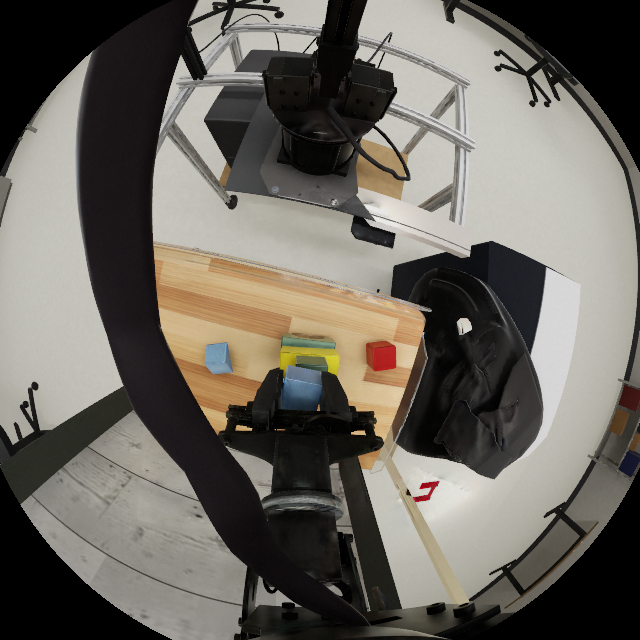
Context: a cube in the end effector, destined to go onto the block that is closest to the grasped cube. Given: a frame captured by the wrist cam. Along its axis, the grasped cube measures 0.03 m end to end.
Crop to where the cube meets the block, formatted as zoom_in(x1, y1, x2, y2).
zoom_in(240, 330, 340, 430)
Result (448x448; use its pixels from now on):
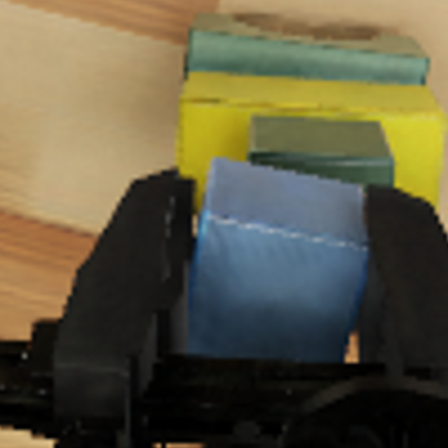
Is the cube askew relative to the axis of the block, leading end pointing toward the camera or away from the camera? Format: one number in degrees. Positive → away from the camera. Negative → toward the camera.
-1
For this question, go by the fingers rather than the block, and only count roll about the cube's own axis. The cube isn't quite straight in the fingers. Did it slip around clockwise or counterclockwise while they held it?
It slipped around clockwise, 9 degrees.
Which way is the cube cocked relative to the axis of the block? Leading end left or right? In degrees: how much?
0°
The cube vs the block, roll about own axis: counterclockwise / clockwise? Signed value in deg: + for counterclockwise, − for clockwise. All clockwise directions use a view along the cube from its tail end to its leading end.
-9
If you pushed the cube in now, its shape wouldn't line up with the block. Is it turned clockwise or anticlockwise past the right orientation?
It's turned clockwise past it.
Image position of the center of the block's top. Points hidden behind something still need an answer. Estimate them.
[317, 226]
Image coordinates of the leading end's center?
[271, 237]
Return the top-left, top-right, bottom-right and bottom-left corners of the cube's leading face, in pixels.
[211, 153], [363, 184], [329, 317], [183, 288]
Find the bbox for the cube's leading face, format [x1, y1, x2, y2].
[183, 153, 363, 317]
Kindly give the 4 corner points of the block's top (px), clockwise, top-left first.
[246, 150], [398, 159], [385, 296], [239, 290]
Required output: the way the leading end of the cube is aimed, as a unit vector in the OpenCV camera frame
[-0.08, -0.13, 0.99]
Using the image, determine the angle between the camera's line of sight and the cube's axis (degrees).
22°
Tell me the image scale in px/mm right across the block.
5.1
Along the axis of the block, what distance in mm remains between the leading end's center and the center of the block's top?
Hard to tell at this size: roughly 0 to 22 mm. A closer look would settle it.
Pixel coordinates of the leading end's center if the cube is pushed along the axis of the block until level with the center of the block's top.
[271, 227]
